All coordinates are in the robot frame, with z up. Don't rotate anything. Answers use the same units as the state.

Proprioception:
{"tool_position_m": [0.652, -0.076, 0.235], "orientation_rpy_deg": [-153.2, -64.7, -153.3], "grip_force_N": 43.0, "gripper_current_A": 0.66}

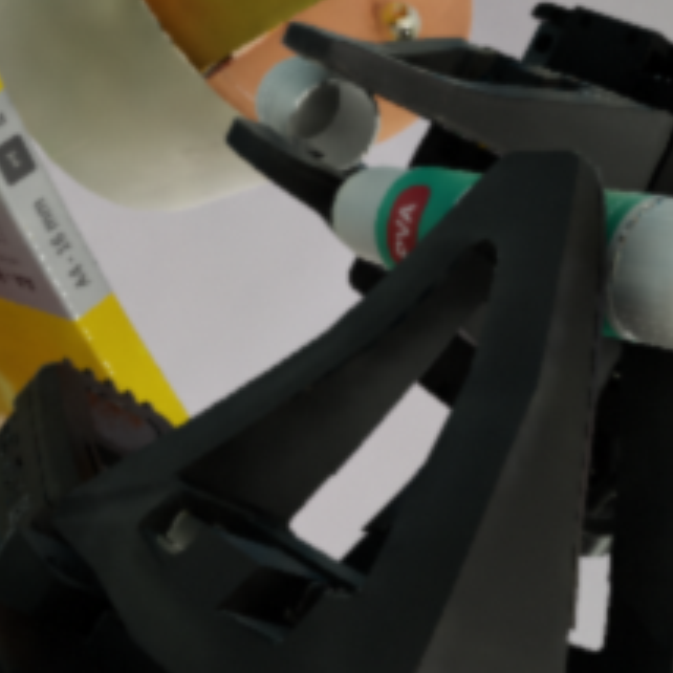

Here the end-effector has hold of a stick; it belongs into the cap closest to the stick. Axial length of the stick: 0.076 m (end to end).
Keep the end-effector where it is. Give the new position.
[0.652, -0.076, 0.235]
